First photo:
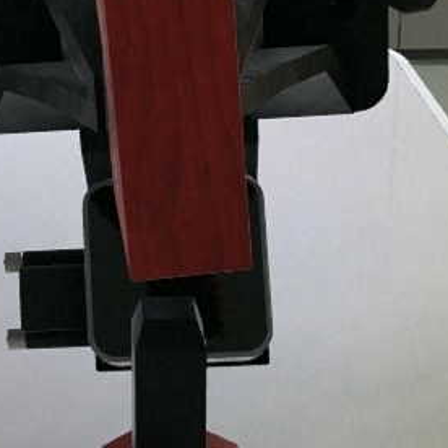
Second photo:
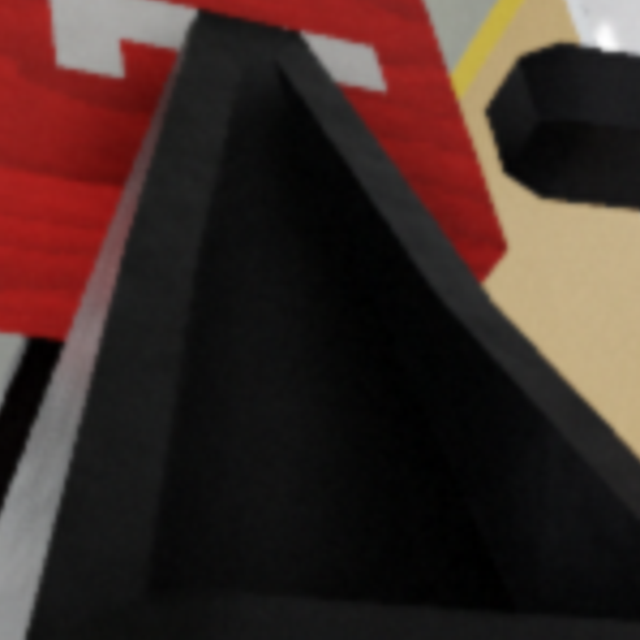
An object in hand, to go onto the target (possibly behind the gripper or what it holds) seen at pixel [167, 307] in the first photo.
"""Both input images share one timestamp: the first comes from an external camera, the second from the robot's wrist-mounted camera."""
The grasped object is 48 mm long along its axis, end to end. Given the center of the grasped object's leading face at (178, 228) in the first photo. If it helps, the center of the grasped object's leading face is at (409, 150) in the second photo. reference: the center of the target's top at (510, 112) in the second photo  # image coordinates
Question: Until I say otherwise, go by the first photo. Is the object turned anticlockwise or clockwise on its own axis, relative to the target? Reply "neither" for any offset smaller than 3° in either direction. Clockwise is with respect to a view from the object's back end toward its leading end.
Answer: Anticlockwise

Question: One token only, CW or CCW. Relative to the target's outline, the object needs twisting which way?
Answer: CW

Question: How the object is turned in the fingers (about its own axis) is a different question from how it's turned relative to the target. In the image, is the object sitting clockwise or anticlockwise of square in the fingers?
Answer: anticlockwise

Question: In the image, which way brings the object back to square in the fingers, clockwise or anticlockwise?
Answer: clockwise

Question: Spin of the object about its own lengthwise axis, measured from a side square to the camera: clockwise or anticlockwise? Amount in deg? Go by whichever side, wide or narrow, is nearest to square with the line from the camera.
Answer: Anticlockwise, 4°

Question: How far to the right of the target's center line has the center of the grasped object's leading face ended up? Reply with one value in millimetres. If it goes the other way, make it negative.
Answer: 1.7

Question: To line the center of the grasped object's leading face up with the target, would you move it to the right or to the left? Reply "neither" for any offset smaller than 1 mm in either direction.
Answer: Left

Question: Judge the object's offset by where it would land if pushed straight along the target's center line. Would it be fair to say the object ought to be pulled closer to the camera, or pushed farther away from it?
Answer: pulled

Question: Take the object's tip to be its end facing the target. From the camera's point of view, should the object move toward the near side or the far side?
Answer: Toward the near side.

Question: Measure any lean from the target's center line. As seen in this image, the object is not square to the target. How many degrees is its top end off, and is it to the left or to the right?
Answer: 5 degrees, to the left

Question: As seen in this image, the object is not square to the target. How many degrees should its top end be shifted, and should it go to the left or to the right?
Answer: 5 degrees, to the right
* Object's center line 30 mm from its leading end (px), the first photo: (163, 56)
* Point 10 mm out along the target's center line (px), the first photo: (167, 252)
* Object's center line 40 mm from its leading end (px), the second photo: (26, 79)
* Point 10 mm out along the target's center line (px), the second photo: (425, 100)
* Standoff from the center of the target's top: 12.1 mm
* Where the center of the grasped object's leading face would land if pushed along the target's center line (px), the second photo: (514, 164)
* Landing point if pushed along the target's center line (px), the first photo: (178, 294)

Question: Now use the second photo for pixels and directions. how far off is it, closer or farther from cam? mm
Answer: closer, 2.1 mm

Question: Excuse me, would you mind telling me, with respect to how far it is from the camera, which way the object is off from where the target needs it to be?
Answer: Too near the camera
